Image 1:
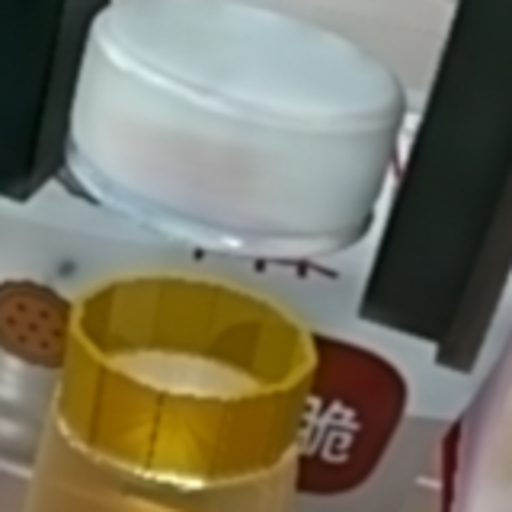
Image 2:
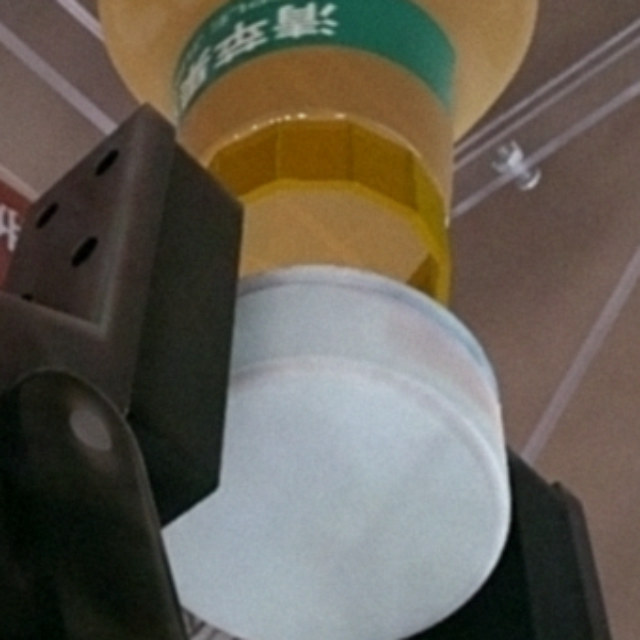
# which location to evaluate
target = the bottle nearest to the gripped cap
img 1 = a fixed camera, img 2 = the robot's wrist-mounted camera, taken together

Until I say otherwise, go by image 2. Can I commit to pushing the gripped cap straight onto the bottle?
No. Tilt the gripped cap's rear end 6 deg away from the viewer, pivoting on its leading end. Then slide it straight on.
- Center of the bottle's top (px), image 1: [193, 330]
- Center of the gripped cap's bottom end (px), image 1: [220, 177]
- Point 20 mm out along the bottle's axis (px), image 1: [220, 189]
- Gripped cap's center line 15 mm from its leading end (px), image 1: [250, 65]
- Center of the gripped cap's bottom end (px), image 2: [316, 414]
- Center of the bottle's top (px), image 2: [313, 289]
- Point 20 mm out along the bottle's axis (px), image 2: [312, 404]
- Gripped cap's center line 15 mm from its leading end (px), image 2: [315, 507]
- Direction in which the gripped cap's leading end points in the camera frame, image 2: [0.09, -0.51, 0.85]
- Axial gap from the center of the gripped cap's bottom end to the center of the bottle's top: 21.8 mm
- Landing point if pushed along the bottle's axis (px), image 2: [317, 288]
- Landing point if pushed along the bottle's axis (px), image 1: [191, 331]

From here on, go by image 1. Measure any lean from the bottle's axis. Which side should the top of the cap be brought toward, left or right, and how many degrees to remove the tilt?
Left, 4°

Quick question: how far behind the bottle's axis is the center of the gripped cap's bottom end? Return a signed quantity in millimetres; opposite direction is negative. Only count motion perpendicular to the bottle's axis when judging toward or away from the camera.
-0.5

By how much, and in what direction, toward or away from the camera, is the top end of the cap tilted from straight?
4° toward the camera

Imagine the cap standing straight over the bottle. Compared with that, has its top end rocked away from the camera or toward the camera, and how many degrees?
Toward the camera, 4 degrees.
